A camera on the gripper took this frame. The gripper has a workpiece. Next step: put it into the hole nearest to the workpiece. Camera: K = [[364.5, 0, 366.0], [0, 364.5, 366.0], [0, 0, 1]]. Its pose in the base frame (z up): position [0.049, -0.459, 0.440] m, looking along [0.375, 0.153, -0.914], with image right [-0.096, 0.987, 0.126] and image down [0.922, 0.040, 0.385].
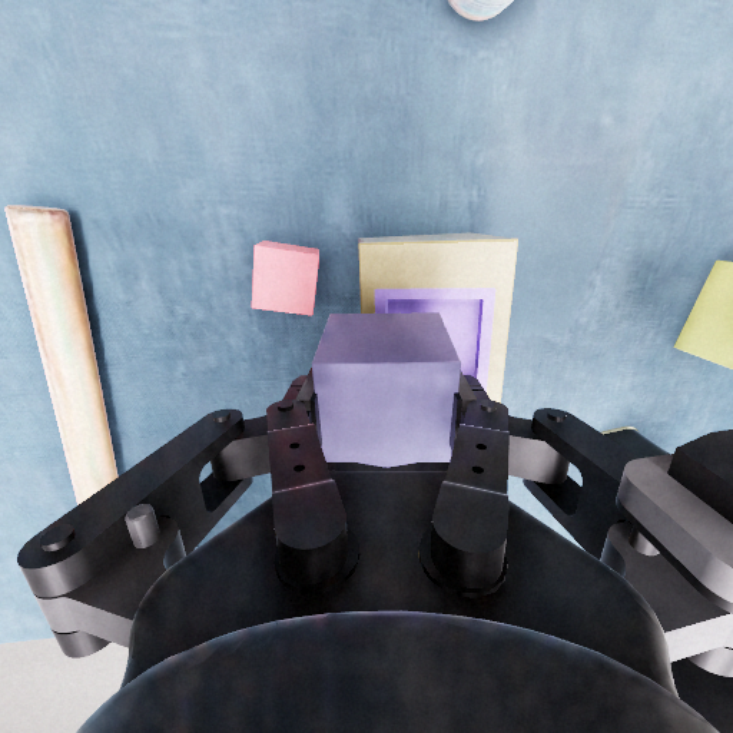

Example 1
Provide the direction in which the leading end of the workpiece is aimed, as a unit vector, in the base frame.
[-0.10, 0.15, -0.98]

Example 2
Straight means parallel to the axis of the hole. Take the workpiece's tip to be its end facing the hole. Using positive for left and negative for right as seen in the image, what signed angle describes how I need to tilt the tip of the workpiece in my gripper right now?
-8°
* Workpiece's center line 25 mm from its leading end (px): (385, 388)
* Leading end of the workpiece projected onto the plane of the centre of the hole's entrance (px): (390, 344)
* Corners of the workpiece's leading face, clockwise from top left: (329, 313), (439, 311), (433, 405), (336, 405)

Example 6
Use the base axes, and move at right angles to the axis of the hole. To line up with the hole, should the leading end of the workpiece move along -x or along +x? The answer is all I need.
-x

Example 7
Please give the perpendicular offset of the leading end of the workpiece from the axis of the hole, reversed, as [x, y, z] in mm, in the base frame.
[-2.8, 21.3, 6.5]
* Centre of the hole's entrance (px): (431, 345)
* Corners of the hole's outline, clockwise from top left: (385, 299), (483, 299), (476, 389), (386, 386)
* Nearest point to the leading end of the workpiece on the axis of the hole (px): (431, 363)

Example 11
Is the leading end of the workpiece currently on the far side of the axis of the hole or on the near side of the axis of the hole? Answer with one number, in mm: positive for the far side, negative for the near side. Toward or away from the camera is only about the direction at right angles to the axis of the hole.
3.5

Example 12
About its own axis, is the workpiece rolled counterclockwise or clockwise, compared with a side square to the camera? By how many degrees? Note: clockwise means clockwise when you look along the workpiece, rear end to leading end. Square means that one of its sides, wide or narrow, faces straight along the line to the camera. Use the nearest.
Clockwise, 1°

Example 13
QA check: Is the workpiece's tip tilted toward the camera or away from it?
The tip is tilted 6° toward the camera.

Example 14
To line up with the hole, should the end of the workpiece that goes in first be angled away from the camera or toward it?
away

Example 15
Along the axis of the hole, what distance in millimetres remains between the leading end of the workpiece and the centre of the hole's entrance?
Can't tell exactly from this far: probably 26 to 47 mm. A closer look would help.
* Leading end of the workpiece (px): (384, 361)
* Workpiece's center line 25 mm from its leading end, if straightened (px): (377, 381)
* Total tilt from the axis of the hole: 10°
